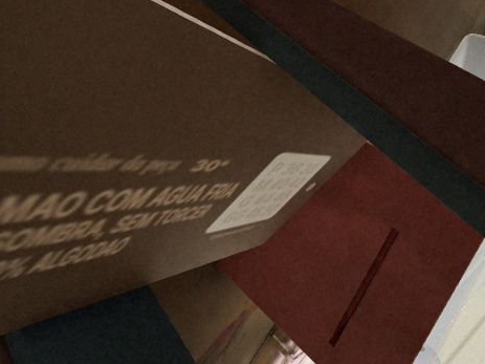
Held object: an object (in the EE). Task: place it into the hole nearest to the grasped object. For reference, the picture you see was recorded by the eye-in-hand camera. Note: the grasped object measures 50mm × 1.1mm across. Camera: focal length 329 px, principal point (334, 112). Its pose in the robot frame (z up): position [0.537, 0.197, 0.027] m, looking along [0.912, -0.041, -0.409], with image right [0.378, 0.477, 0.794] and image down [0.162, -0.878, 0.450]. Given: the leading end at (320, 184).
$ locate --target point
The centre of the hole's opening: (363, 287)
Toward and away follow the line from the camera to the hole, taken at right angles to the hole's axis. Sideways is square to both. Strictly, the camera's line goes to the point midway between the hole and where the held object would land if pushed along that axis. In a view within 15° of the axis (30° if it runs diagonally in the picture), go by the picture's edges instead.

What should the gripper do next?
Twist the object 17 deg counterclockwise, as seen from its rear end. Move the object 33 mm down in the image and 24 mm away from the camera. Then guide it straight in.
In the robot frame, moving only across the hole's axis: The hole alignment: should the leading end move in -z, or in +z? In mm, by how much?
+z, 18 mm
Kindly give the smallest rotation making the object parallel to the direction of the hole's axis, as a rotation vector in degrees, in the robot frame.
[0, 1, -1]
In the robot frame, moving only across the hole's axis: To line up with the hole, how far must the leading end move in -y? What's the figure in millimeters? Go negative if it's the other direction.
36
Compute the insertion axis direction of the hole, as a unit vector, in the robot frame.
[1.00, 0.00, 0.00]
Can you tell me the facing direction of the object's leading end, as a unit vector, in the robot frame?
[1.00, 0.02, 0.02]
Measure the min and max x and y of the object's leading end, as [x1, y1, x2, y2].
[260, 118, 387, 244]
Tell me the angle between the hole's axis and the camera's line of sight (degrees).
25 deg
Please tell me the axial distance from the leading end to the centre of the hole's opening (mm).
47 mm
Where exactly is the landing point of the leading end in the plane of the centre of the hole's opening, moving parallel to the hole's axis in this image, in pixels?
(369, 179)
